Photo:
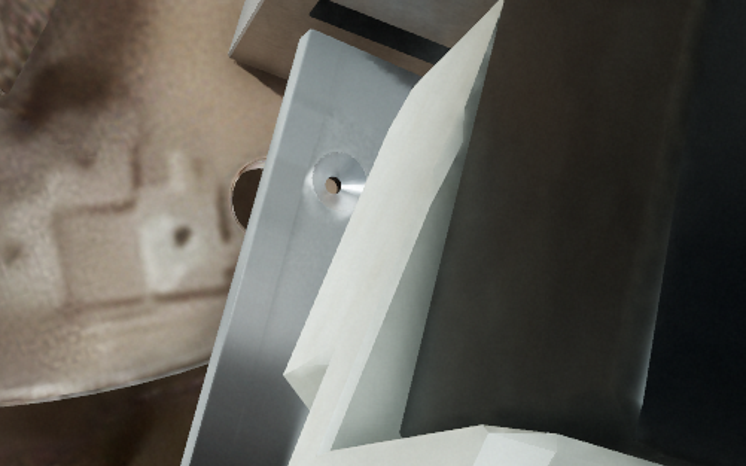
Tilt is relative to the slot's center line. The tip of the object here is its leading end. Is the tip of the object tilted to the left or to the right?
The tip is tilted to the left.

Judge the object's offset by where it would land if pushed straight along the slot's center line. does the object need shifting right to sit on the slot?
yes

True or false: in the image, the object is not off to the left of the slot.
False

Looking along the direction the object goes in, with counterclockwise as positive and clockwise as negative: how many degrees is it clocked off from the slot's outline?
-7°

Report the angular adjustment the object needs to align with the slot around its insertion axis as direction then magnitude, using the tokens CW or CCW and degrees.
CCW 7

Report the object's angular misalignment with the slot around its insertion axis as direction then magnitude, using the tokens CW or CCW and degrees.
CW 7

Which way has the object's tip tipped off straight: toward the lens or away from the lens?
Away from the lens, by 7°.

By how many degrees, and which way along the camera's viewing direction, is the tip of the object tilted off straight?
7° away from the camera
